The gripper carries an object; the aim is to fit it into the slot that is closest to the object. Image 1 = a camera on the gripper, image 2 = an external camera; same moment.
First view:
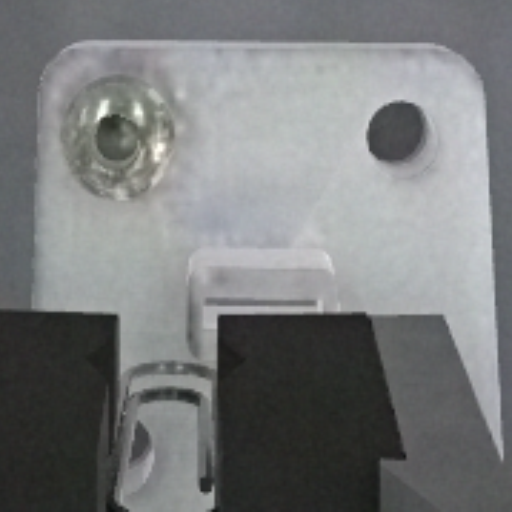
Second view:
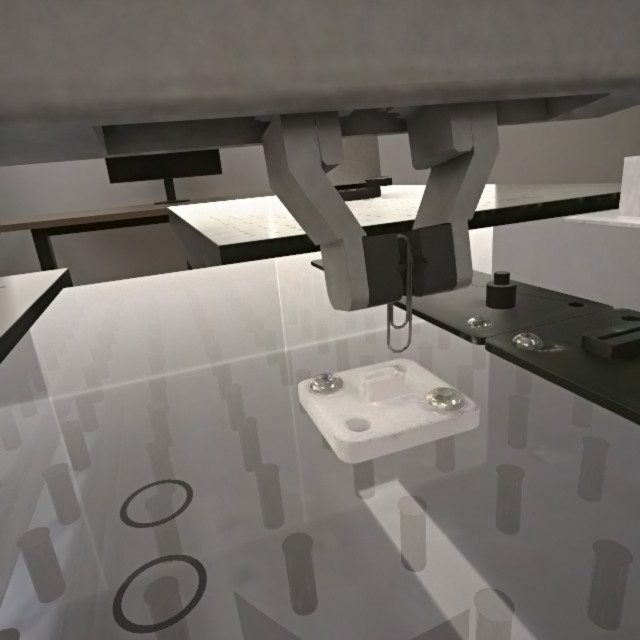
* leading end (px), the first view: (172,366)
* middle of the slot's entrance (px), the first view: (263,315)
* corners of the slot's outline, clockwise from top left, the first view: (203,298), (322,300), (323,331), (203,329)
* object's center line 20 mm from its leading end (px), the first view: (165,444)
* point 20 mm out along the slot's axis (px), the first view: (274,413)
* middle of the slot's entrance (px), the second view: (381,374)
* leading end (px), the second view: (399,352)
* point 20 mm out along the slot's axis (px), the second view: (378,306)
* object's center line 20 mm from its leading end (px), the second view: (400,287)
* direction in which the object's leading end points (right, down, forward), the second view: [0.06, 0.91, 0.41]
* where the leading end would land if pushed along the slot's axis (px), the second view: (399,365)
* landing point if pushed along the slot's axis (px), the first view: (173,348)

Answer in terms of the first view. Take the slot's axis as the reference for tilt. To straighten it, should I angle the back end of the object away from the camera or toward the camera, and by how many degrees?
Away from the camera, 6 degrees

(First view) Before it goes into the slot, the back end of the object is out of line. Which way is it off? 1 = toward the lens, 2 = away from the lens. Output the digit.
1

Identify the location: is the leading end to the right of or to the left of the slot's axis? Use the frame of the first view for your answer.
left

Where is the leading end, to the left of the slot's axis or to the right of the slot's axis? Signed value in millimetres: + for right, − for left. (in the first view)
-7

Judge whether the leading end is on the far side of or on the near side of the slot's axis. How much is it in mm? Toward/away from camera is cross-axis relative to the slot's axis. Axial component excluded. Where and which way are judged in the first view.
3 mm to the far side

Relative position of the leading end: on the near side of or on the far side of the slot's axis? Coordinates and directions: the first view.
far side

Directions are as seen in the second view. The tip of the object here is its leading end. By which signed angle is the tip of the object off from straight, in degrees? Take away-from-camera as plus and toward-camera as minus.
+6°

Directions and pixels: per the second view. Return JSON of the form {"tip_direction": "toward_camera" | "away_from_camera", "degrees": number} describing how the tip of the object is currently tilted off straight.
{"tip_direction": "away_from_camera", "degrees": 6}
